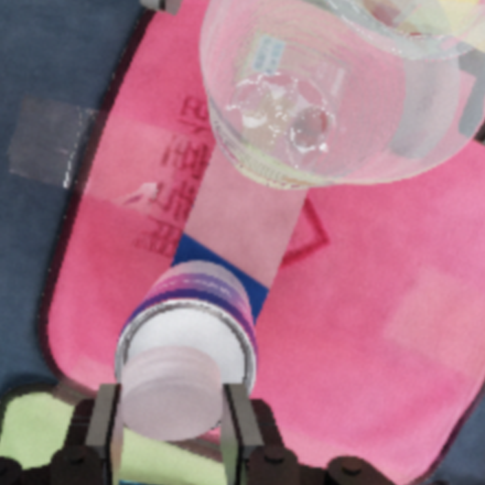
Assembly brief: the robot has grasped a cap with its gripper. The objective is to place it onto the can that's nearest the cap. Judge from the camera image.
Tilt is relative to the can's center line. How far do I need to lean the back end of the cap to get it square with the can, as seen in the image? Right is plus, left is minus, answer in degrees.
-14°

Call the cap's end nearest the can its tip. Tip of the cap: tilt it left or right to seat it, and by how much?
Right by 14°

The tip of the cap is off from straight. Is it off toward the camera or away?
toward

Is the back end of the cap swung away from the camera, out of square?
Yes

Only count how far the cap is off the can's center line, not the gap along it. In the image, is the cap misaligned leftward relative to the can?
Yes

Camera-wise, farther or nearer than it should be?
Nearer

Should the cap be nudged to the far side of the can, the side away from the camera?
Yes
